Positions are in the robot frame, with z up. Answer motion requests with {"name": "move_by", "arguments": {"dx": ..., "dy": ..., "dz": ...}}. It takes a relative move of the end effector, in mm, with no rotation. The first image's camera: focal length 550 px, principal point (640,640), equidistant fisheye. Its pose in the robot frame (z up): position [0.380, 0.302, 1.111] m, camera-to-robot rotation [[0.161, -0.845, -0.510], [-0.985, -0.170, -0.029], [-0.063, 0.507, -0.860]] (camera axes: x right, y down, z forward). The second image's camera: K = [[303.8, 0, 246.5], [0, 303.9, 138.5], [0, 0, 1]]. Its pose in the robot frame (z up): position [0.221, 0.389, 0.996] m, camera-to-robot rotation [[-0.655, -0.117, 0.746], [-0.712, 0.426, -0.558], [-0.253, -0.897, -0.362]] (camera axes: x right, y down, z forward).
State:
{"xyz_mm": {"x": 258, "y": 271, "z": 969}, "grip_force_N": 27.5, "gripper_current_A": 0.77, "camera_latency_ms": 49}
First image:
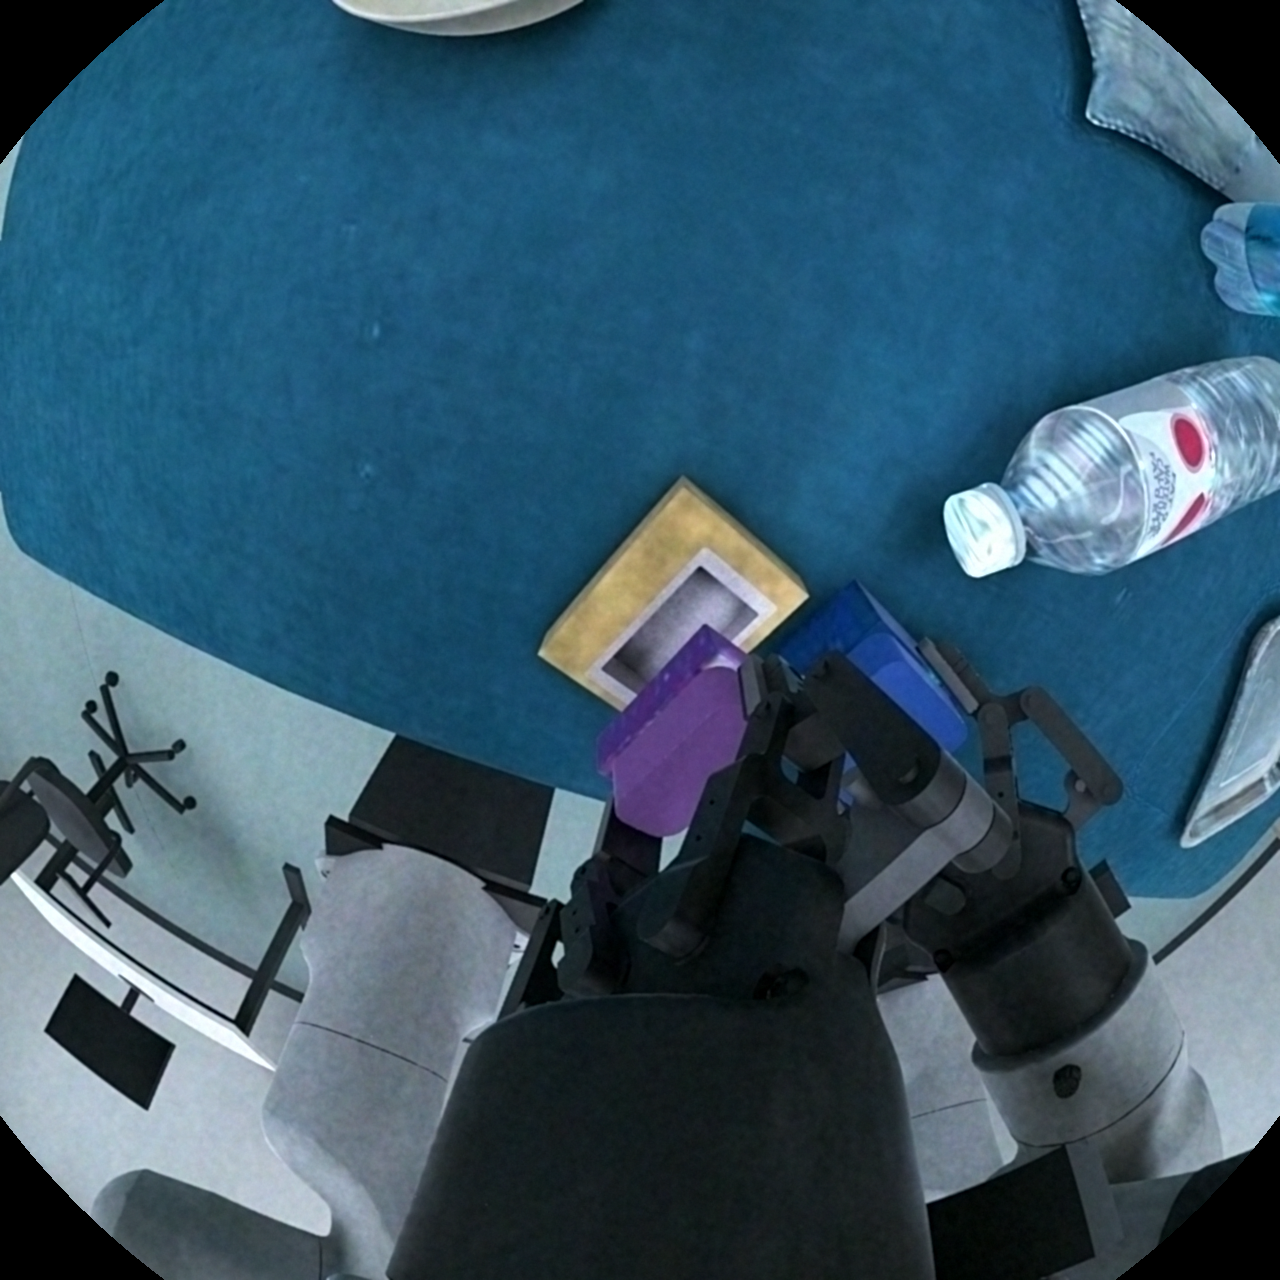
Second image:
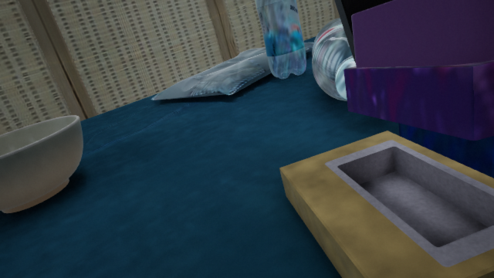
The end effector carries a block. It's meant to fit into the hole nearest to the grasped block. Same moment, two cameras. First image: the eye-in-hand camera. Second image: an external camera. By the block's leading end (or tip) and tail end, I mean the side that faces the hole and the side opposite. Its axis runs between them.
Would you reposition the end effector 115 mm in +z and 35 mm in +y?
{"name": "move_by", "arguments": {"dx": 0, "dy": 35, "dz": 115}}
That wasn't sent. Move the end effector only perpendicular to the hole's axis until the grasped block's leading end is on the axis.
{"name": "move_by", "arguments": {"dx": 8, "dy": 3, "dz": 0}}
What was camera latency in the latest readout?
49 ms
